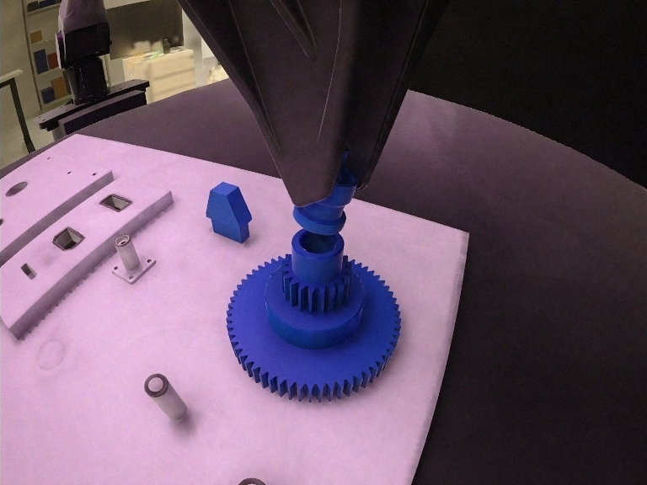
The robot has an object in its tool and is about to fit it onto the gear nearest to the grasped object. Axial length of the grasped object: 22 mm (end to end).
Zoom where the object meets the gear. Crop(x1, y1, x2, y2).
crop(270, 170, 370, 270)
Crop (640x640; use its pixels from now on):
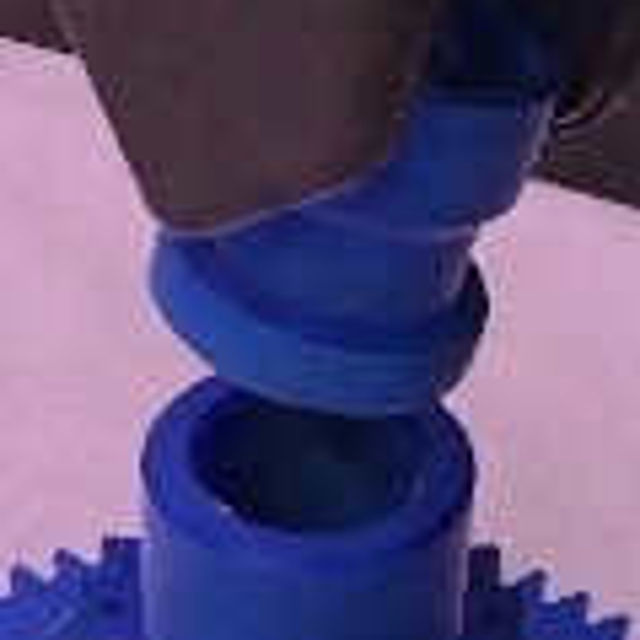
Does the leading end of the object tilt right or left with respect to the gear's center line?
left
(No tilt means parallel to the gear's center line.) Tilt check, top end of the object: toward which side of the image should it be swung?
Left
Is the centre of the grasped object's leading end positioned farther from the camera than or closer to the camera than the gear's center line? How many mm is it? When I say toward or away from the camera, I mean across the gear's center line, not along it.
0 mm
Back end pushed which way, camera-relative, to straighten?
Toward the camera.
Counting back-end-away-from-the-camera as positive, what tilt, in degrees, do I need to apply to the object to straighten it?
-3 degrees
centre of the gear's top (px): [309, 450]
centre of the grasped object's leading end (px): [308, 316]
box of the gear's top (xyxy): [139, 347, 477, 567]
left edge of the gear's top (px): [139, 443]
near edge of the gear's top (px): [304, 567]
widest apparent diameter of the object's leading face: 337 px
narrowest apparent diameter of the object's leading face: 179 px
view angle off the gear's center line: 50°
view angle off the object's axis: 58°
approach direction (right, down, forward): [-0.04, 0.76, 0.65]
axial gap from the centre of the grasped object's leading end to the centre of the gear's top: 7 mm
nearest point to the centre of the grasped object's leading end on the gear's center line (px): [315, 321]
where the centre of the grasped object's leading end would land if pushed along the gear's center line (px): [303, 445]
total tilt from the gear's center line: 14°
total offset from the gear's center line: 0 mm
